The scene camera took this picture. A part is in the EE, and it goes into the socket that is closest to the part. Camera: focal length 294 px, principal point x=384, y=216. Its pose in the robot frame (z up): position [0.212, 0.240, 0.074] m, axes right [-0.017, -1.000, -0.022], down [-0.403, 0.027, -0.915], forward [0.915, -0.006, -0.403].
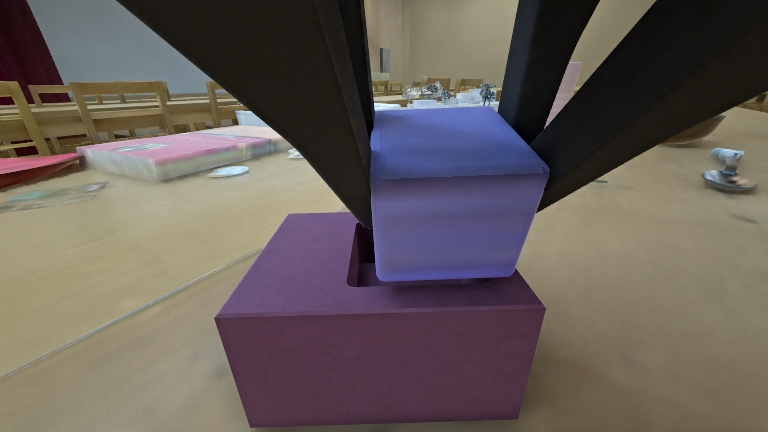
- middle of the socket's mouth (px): x=411, y=246
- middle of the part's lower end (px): x=434, y=233
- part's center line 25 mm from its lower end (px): x=444, y=137
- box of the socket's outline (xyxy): [345, 219, 492, 287]
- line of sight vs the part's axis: 48°
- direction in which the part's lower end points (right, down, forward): [0.03, 0.78, 0.62]
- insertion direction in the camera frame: [0.02, 0.91, 0.40]
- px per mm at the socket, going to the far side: 1.9
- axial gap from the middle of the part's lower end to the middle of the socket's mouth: 6.1 mm
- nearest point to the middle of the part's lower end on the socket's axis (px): x=411, y=226
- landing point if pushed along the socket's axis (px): x=433, y=255
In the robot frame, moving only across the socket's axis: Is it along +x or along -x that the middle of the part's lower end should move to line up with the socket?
+x
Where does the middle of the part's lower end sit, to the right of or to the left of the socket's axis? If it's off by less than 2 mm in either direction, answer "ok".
right
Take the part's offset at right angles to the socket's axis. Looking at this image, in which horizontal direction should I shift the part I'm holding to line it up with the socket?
To the left.
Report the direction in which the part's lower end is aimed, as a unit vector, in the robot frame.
[0.25, -0.01, -0.97]
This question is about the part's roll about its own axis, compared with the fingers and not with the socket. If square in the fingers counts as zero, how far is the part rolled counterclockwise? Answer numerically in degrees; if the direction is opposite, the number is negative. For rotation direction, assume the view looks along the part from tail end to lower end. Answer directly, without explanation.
1
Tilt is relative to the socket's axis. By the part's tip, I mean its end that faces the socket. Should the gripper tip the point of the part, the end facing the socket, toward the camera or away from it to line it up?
Toward the camera
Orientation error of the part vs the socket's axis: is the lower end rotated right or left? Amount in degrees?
left, 1°
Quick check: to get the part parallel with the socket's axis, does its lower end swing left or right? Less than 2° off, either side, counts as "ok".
ok
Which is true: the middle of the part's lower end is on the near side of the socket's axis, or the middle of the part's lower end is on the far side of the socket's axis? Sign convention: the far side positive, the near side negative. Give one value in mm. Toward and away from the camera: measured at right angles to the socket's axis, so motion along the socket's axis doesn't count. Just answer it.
-3.8
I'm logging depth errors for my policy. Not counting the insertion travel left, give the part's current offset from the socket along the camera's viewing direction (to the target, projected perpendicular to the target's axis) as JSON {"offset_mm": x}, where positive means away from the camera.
{"offset_mm": -3.8}
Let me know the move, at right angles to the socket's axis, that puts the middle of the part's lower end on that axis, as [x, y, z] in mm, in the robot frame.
[4.6, 5.1, 0.0]
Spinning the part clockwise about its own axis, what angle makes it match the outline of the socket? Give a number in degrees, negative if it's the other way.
0
